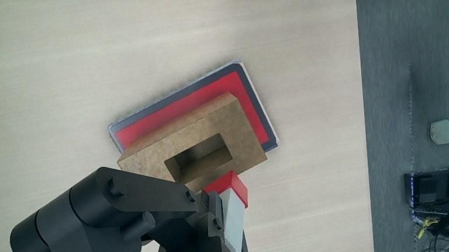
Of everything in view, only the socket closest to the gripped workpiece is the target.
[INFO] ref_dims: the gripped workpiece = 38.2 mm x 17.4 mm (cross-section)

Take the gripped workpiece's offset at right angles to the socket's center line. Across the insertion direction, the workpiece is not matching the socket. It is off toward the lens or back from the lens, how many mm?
Back from the lens, 21.6 mm.
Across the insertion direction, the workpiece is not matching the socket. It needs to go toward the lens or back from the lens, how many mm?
Toward the lens, 21.6 mm.
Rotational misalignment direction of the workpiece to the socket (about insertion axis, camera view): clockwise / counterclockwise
counterclockwise
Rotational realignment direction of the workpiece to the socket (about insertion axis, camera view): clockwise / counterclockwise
clockwise
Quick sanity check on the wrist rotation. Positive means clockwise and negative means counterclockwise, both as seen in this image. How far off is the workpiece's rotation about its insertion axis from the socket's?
-10°
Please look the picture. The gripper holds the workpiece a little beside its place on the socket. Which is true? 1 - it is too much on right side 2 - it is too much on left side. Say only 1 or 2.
1
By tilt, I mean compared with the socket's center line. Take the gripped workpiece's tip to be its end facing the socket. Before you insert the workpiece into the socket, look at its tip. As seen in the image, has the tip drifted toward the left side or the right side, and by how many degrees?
The right side, 11 degrees
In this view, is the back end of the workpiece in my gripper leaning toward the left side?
Yes
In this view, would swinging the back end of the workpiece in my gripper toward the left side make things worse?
Yes
